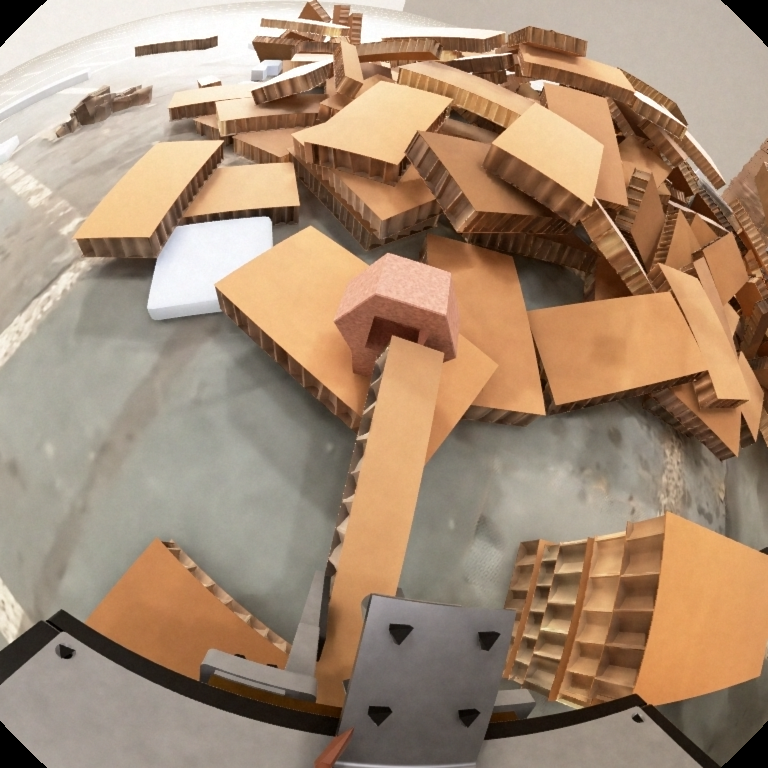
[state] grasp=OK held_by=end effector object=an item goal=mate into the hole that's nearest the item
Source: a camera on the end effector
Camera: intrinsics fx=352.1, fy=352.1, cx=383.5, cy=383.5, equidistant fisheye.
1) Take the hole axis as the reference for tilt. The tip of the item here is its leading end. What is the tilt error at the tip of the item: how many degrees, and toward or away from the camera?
10° toward the camera

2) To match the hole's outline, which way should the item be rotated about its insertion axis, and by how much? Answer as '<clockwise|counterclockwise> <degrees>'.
counterclockwise 6

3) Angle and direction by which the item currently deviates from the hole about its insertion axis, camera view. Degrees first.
6° clockwise

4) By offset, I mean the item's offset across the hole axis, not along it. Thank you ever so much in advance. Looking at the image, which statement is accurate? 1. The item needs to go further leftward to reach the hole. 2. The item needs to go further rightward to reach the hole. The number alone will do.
1

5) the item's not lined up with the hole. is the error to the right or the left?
to the right

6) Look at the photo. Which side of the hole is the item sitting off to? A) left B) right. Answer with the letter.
B

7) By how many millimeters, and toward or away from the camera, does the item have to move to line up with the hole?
3 mm toward the camera.

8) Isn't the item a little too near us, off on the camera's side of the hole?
No

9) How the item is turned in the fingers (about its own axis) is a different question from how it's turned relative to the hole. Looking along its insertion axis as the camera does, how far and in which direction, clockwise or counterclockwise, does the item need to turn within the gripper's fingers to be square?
It needs to turn 7° counterclockwise in the fingers.

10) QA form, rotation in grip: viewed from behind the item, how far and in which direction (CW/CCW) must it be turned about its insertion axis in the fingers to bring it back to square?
7° CCW
